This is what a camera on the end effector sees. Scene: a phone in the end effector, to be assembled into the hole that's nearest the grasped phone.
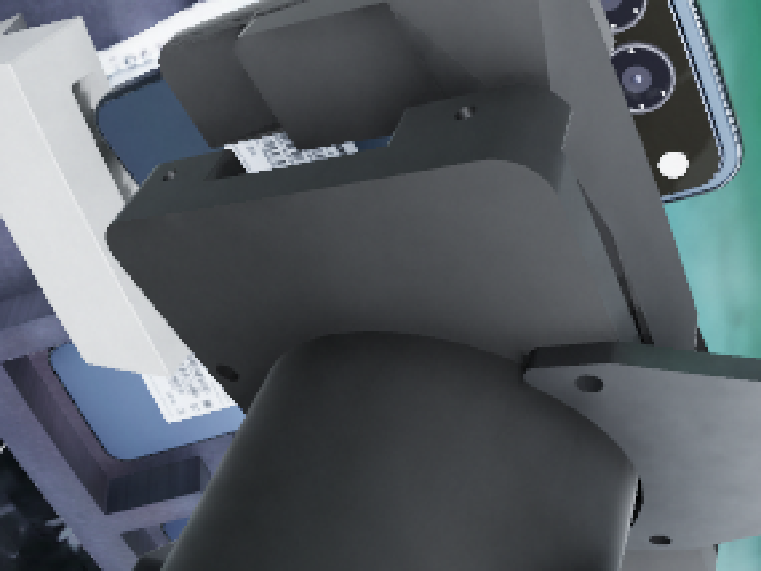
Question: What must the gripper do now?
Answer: Swing the phone's rear end 11° down in the image, pivoting on its leading end. Twist it 6° clockwise, as seen from its rear end. Move the phone 4.7 mm up in the image and 5.0 mm away from the camera. Then guide it straight in.
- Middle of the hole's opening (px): (134, 190)
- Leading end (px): (161, 205)
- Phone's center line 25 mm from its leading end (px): (223, 187)
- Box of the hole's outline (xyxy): [69, 68, 192, 301]
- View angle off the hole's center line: 44°
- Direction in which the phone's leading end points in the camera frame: [-0.82, 0.28, 0.50]
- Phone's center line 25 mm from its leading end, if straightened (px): (225, 204)
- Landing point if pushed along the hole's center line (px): (123, 205)
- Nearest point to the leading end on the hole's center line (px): (172, 189)
